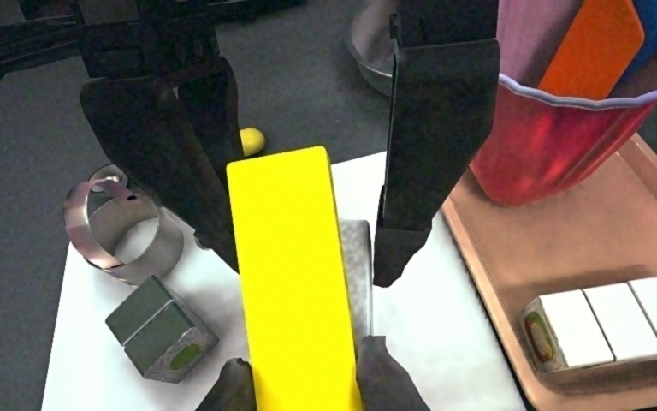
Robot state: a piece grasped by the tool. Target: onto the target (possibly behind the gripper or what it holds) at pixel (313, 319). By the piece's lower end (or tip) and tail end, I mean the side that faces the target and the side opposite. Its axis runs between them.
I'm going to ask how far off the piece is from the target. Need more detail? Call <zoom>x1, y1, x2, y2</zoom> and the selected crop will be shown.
<zoom>170, 61, 520, 411</zoom>
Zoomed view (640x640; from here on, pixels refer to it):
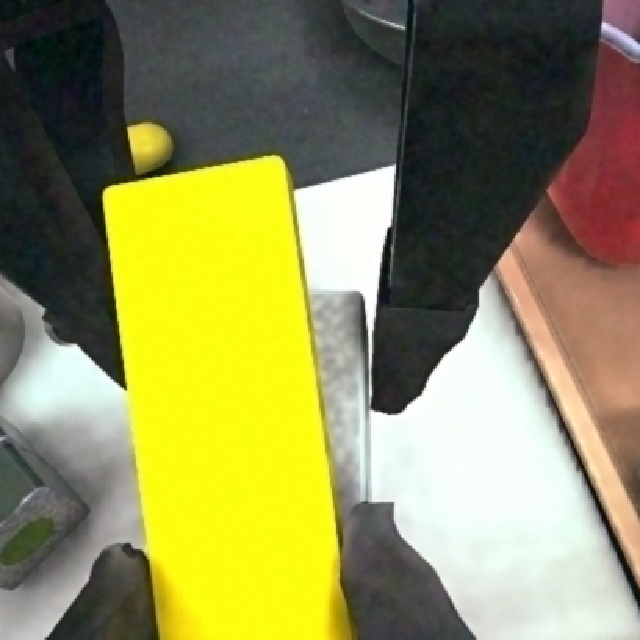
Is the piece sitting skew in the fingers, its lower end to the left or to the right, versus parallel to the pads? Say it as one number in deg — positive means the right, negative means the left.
0.5
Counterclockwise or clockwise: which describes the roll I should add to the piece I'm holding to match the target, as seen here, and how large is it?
Clockwise, 9.5°.
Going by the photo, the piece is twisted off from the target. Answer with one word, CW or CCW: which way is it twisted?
CCW
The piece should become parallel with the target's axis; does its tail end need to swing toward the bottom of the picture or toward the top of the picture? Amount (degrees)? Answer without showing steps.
Up, 25.8°
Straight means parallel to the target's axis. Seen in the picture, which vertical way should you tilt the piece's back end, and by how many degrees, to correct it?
Up, 25.8°
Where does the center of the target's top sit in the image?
[261, 472]
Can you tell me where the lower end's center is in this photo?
[243, 438]
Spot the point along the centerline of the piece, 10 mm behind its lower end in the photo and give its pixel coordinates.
[230, 452]
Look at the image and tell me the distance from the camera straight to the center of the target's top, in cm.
12.3 cm
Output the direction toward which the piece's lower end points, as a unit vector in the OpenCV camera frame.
[0.10, 0.07, 0.99]
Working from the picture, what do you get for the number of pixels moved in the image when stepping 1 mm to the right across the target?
5.8
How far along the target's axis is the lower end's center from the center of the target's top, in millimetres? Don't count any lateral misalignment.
20.8 mm
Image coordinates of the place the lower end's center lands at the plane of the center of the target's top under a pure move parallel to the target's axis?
[266, 473]
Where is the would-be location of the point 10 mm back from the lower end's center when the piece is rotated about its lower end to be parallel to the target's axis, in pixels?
[228, 417]
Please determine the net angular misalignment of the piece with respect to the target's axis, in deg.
25.9°
